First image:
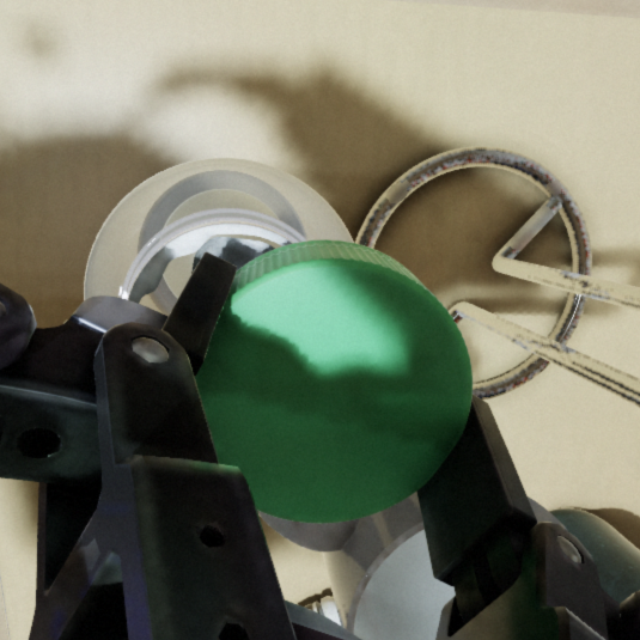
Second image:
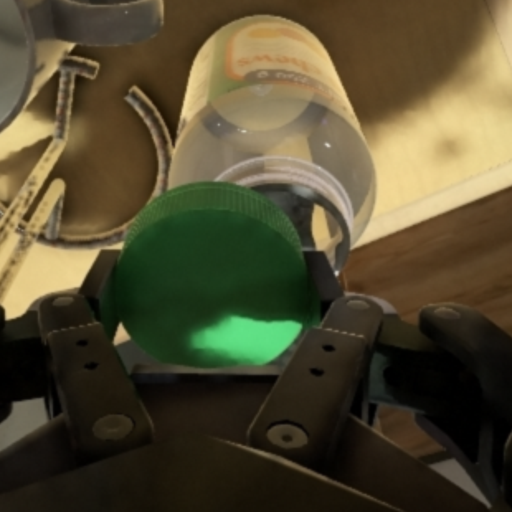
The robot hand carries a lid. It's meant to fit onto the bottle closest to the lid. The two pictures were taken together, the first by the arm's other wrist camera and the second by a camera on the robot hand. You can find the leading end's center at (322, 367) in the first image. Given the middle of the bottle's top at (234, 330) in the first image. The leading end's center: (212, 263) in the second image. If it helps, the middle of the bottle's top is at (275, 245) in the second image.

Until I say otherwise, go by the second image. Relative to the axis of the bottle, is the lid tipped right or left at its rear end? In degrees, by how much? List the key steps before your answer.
Leading end at (212, 263)
10 mm back along its center line: (211, 280)
If it were straight, that would be at (210, 284)
The difference has a component of 0.8 px right
At about 3.23 px/mm, that's 0.8 / 3.23 = 0.2 mm
Its rear end leans asin(0.2 / 10) = 1° that way, so its leading end points left
Answer: right, 1°

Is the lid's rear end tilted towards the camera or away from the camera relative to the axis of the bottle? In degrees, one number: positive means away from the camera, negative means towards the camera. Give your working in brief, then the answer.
If it were straight, the lid would be seen about 39° from end-on
It's seen about 32° from end-on
Its rear end leans 39 - 32 = 7° towards the camera, so its leading end points away from the camera
Answer: -7

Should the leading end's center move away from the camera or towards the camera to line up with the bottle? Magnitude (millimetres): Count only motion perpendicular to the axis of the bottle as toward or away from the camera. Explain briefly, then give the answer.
The second image: leading end at (212, 263), bottle at (275, 245)
The first image: leading end at (322, 367), bottle at (234, 330)
Let g be the gap along the axis, d the offset away from the second image's camera, and s the offset to the right in the second image
s ≈ -20.9 mm
In the second image it looks 4.3 mm out along the axis: 0.61 g + 0.79 d + 0.07 s = 4.3
In the first image it looks 10.6 mm out along the axis: 0.24 g - 0.82 d - 0.52 s = 10.6
Solving: g = 6.5 mm, d = 2.2 mm
Answer: towards, 2.2 mm

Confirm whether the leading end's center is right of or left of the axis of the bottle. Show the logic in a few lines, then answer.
Leading end at (212, 263), bottle at (275, 245)
Gap along the axis ≈ 6.4 mm
Pushed straight on, it lands at (212, 251)
Its miss has a component of 63.1 px left
Scale that way ≈ 3.02 px/mm
Offset = 63.1 / 3.02 = 20.9 mm
Answer: left
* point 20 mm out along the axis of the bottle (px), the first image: (236, 354)
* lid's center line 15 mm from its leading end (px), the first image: (329, 395)
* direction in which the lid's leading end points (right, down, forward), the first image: [-0.10, -0.35, 0.93]
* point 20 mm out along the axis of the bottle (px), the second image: (279, 286)
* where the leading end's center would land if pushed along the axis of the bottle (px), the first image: (317, 359)
